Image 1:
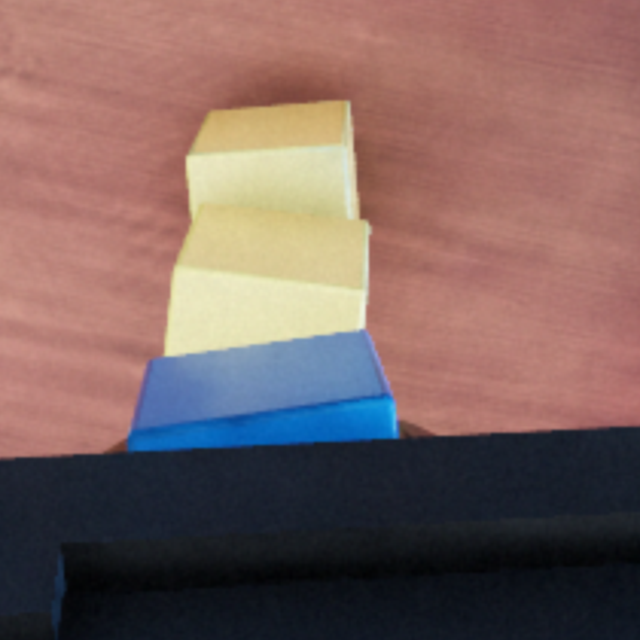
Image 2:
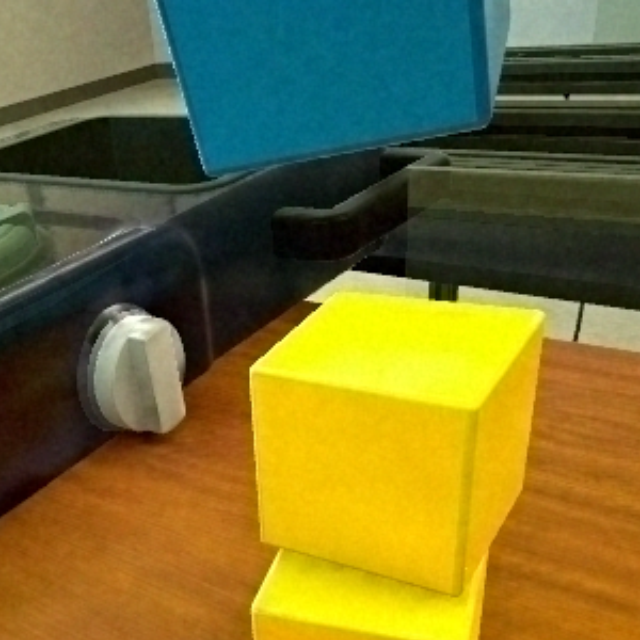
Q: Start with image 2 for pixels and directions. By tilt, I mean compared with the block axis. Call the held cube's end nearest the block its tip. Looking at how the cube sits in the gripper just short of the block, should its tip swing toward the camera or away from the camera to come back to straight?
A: Its tip should swing 9.3° toward the camera.
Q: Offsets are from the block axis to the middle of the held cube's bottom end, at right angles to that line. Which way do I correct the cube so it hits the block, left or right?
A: right
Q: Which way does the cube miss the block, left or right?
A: left
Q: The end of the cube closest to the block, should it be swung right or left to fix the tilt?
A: It should be swung left.
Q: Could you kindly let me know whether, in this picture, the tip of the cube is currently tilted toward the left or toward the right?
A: The tip is tilted toward the right.
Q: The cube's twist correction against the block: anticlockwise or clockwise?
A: The twist correction is clockwise.
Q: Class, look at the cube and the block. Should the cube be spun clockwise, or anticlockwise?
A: clockwise
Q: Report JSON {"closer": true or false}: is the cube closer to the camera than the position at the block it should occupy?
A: {"closer": true}
